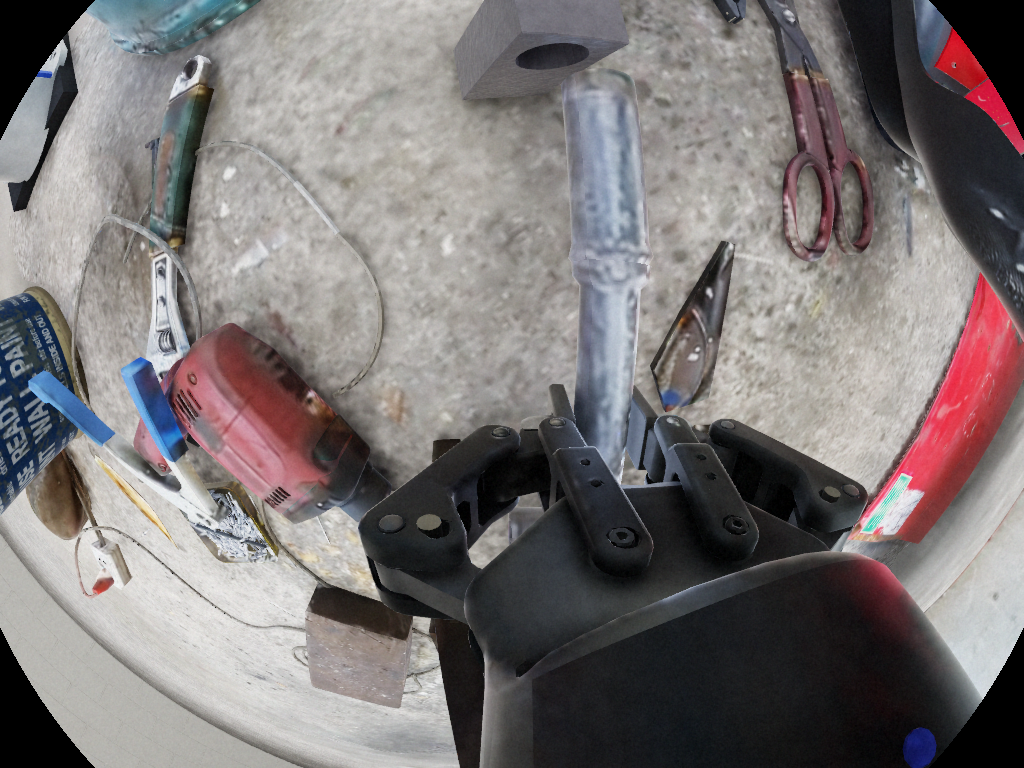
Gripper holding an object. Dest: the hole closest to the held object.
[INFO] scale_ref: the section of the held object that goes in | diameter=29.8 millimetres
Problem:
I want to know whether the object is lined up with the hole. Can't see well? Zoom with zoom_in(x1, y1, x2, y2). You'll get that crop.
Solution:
zoom_in(480, 30, 920, 470)
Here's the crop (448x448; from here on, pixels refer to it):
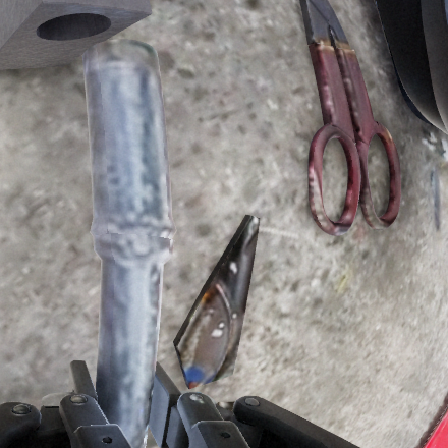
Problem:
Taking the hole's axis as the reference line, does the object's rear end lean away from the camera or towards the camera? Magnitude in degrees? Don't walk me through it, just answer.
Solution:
13° towards
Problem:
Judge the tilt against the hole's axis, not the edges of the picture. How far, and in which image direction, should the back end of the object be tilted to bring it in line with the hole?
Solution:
4° to the right
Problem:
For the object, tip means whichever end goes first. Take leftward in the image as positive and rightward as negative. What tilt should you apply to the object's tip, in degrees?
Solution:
4°
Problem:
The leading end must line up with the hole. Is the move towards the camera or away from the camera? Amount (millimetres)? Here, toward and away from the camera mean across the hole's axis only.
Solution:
0.4 mm away
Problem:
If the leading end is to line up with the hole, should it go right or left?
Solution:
Left
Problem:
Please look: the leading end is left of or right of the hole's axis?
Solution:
Right
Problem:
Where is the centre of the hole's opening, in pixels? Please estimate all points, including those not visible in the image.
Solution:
(73, 27)
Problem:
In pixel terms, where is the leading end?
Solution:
(119, 57)
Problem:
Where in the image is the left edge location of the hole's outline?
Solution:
(35, 34)
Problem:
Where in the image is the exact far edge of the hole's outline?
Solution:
(77, 39)
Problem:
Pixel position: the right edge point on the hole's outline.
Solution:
(112, 22)
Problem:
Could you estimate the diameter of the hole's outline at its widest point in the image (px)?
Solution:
77
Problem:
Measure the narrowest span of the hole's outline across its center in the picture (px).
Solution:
25
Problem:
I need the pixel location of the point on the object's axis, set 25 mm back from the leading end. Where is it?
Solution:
(126, 111)
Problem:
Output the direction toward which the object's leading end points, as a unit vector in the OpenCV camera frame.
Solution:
[-0.05, -0.97, -0.24]
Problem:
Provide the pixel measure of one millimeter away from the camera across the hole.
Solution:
0.8
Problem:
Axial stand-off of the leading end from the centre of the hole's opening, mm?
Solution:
16.2 mm
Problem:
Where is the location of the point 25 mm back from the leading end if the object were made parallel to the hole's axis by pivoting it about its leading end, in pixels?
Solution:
(130, 115)
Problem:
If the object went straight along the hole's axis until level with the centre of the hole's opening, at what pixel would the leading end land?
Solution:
(112, 22)
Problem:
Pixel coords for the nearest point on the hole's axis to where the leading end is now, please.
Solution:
(80, 62)
